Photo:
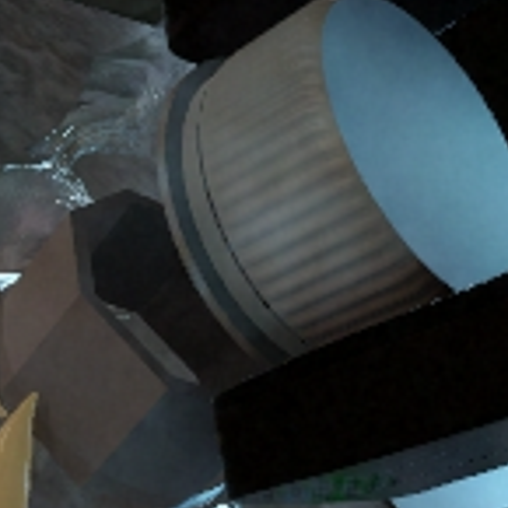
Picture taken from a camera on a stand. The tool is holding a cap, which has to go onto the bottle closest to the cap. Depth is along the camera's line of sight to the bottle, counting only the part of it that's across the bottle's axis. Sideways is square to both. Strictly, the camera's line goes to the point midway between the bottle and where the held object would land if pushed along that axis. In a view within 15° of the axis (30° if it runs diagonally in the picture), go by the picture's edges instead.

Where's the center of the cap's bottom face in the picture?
(288, 219)
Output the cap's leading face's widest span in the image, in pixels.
364
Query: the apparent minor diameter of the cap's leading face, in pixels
201
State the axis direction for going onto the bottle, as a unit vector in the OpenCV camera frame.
[-0.58, 0.75, 0.32]
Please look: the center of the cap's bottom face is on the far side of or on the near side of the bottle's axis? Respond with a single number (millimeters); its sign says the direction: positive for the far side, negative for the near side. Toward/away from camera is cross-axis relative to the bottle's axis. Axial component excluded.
+6
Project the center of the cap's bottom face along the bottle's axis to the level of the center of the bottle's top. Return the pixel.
(232, 283)
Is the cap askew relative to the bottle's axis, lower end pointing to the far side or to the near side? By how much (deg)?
12° to the far side
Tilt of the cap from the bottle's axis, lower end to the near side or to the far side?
far side
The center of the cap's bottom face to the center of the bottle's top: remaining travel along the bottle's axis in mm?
8 mm
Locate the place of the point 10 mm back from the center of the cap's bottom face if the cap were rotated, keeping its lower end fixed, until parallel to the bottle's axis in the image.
(360, 135)
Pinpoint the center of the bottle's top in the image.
(191, 294)
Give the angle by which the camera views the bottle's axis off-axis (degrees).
60
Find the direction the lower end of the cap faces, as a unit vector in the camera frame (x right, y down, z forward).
[-0.70, 0.48, 0.53]
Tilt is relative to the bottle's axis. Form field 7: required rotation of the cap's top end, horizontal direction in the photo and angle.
Left, 17°
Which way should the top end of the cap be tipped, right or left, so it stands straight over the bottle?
It should be tipped left.
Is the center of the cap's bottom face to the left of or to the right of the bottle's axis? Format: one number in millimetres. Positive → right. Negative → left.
+2
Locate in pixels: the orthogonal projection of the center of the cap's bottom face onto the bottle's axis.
(249, 225)
